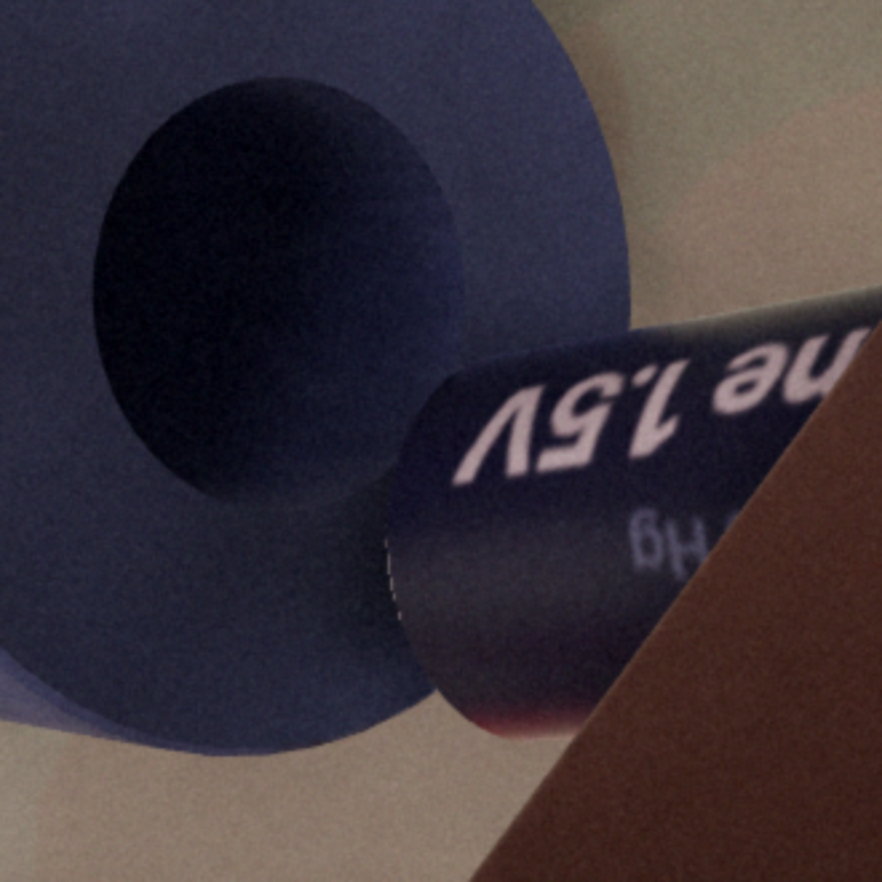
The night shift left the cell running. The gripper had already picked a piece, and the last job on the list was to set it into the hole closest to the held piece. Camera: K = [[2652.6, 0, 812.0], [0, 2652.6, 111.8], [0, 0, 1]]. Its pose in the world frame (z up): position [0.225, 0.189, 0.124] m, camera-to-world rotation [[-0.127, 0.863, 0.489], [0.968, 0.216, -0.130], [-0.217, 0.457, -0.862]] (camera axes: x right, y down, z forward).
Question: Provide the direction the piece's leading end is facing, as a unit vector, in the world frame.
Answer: [0.55, -0.80, -0.24]
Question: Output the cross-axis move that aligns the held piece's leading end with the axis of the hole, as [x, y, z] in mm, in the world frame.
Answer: [-9.1, -5.2, -1.7]
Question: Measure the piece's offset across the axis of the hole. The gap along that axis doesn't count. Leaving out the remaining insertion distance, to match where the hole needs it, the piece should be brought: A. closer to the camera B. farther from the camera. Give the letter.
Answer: A
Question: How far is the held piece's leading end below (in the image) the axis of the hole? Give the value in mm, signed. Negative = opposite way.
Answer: 9.4
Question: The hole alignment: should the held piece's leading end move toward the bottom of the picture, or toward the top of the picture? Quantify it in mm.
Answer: Up, 9.4 mm
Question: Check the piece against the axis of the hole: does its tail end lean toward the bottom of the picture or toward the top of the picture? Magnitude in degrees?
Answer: Up, 7 degrees
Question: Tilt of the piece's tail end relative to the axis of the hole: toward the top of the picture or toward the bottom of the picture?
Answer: Up
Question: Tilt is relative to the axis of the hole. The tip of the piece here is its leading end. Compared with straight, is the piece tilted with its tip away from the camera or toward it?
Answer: It's tilted with its tip toward the camera.
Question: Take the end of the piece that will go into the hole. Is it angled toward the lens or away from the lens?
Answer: Toward the lens
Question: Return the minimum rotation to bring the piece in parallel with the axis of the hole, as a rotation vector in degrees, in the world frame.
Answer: [10, 7, 0]
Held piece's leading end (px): [514, 546]
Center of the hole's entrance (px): [289, 292]
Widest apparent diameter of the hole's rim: 433 px
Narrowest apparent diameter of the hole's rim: 370 px
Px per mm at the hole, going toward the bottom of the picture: 26.3
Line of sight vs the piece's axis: 47 degrees
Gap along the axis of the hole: 7.9 mm
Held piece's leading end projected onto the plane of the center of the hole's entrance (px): [391, 538]
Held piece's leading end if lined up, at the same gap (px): [409, 286]
